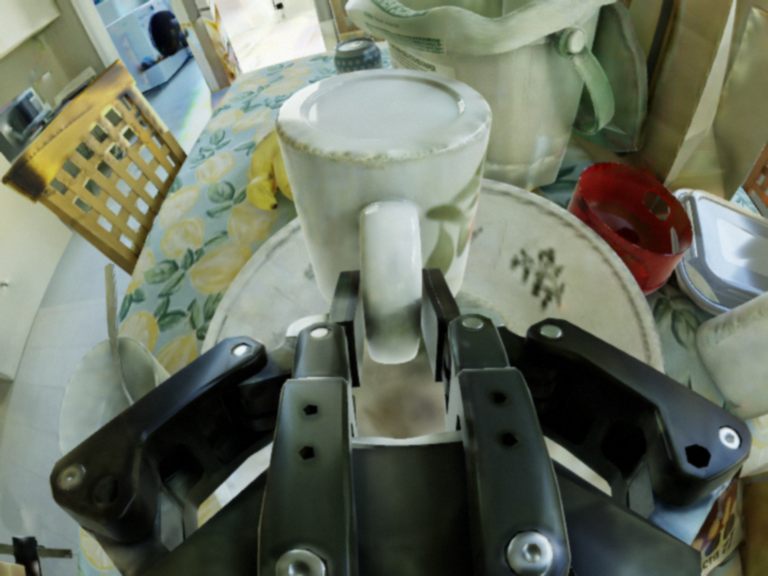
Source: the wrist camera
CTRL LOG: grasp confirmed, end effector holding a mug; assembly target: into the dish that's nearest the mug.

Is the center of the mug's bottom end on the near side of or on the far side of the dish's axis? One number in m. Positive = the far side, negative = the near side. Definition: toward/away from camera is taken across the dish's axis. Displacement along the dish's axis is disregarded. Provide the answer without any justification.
0.0350
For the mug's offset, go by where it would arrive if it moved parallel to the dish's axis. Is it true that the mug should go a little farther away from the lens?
No
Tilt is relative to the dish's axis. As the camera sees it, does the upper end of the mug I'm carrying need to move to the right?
No
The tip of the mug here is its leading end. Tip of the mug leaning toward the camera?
Yes
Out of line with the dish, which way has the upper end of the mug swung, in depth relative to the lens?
Away from the lens
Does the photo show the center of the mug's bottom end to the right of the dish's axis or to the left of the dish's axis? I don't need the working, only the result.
left
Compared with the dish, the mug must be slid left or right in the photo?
Right
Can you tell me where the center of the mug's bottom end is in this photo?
(389, 265)
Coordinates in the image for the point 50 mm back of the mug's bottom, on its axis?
(386, 195)
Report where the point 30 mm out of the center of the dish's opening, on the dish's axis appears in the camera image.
(426, 329)
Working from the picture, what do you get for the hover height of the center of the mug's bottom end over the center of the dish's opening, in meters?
0.0472 m
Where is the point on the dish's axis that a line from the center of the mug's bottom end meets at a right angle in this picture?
(424, 314)
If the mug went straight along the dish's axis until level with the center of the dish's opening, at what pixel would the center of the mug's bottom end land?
(399, 306)
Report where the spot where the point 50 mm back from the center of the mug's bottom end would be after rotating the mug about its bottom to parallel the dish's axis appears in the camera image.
(374, 200)
